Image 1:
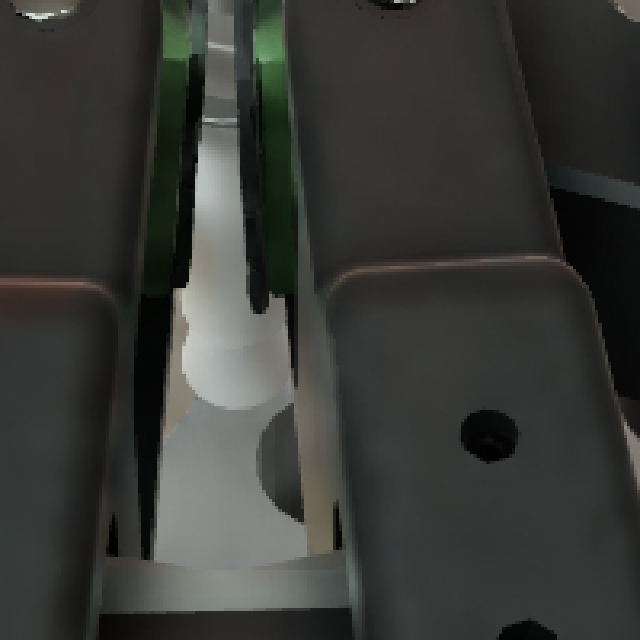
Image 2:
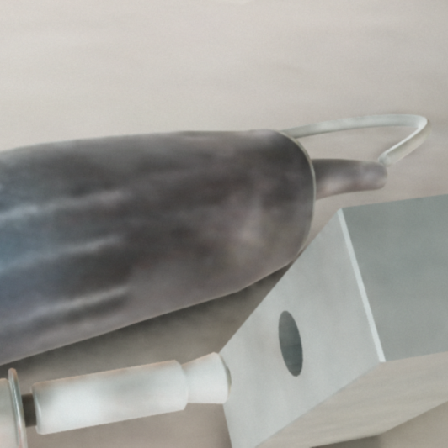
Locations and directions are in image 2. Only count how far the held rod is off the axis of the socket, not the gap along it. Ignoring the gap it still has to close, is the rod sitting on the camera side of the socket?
Yes
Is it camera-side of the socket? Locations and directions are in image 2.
Yes.
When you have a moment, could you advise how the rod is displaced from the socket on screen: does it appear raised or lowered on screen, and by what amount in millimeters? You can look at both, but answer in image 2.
Lowered, 4.4 mm
